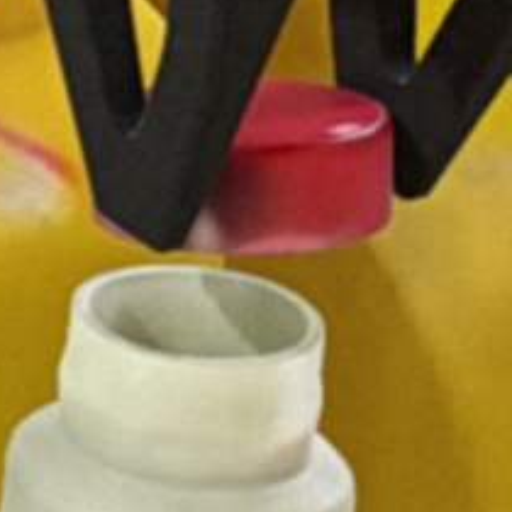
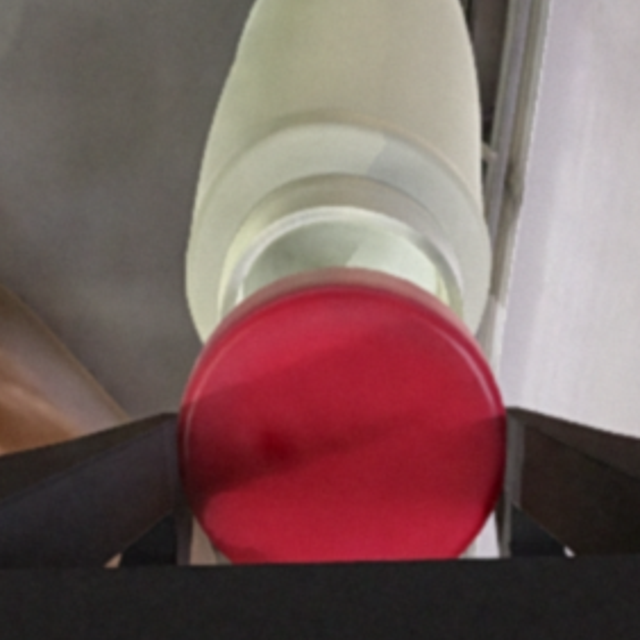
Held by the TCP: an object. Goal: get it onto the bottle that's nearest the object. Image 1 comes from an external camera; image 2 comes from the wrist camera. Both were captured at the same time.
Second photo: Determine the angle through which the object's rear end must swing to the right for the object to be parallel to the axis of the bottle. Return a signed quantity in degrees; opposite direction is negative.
1
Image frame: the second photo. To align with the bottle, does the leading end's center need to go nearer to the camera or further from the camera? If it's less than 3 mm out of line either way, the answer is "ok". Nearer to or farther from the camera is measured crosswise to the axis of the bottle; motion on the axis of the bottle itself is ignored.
nearer
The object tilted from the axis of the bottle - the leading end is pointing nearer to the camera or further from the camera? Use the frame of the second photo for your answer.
further
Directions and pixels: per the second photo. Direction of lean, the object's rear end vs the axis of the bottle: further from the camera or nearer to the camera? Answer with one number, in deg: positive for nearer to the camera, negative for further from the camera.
8
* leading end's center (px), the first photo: x=241, y=214
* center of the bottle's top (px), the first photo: x=198, y=312
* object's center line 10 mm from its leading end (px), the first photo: x=242, y=139
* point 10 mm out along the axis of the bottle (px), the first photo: x=206, y=242
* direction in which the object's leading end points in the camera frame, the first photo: [0.03, 0.96, 0.29]
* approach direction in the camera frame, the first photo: [-0.06, 0.92, 0.40]
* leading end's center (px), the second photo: x=343, y=422
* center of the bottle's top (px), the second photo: x=342, y=328
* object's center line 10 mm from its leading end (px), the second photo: x=343, y=445
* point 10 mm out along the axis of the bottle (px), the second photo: x=343, y=354
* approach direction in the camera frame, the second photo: [-0.08, -0.43, 0.90]
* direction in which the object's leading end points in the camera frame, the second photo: [-0.07, -0.30, 0.95]
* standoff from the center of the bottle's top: 16.3 mm
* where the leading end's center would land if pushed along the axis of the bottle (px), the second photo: x=341, y=373
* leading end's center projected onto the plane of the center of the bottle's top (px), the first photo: x=228, y=331
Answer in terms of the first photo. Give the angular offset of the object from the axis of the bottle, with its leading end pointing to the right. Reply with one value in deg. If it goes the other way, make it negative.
6
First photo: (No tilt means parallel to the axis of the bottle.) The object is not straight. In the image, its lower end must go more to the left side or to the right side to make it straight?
left
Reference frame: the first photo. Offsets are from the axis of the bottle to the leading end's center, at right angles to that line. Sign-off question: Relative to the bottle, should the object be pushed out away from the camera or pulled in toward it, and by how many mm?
Out away from the camera, 5.0 mm
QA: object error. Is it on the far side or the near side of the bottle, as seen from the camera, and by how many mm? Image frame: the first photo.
Near side, 5.0 mm
